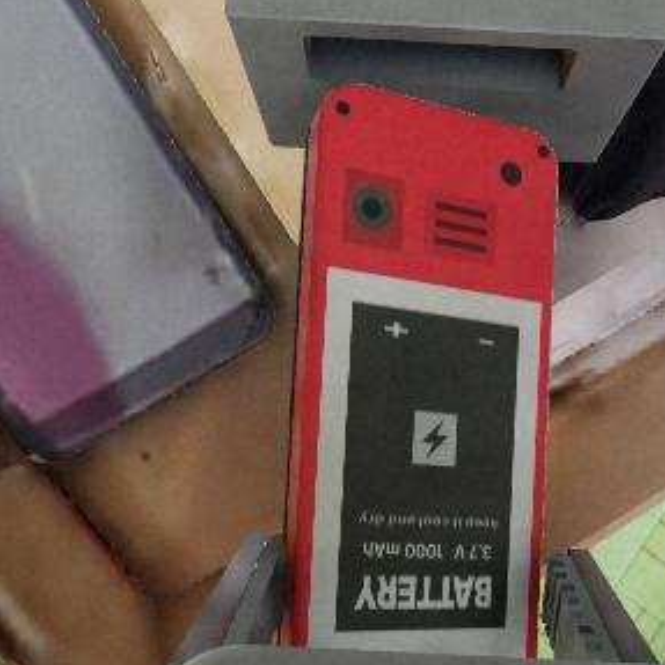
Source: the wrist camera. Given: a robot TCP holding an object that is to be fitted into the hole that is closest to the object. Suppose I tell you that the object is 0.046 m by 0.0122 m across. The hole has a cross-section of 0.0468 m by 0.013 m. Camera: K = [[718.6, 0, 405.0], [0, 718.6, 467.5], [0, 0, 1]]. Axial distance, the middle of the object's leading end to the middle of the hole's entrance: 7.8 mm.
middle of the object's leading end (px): [436, 121]
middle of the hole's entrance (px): [438, 65]
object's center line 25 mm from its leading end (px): [430, 256]
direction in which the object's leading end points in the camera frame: [0.05, -1.00, 0.04]
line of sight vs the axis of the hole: 59 degrees
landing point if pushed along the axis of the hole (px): [438, 79]
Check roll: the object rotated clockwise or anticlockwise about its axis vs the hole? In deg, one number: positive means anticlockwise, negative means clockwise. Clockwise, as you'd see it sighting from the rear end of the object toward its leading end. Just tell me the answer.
-21
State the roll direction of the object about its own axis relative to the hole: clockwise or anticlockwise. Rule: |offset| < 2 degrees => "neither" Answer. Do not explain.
clockwise
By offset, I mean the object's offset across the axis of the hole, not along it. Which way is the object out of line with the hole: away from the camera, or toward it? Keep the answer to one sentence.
It is out of line away from the camera.
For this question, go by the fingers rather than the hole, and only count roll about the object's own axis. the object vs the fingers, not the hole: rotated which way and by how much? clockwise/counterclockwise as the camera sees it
clockwise, 21°
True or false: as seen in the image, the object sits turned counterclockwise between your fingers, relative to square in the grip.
False
